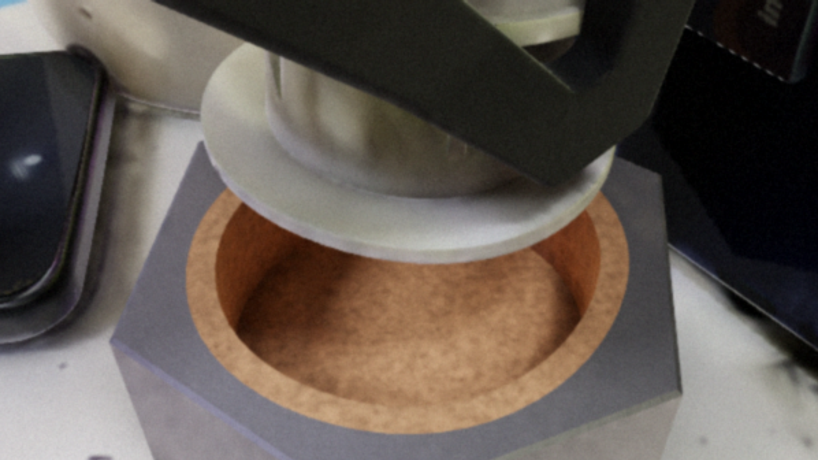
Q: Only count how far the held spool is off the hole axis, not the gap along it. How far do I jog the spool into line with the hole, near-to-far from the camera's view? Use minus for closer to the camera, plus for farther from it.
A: -5.4 mm
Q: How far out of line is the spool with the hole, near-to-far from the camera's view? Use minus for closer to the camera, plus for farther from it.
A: +5.4 mm
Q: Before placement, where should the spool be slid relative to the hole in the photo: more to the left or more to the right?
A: It should be slid more to the left.
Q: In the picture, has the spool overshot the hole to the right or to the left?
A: It has overshot to the right.
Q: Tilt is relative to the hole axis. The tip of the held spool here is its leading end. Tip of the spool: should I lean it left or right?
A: Right.
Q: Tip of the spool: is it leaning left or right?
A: Left.
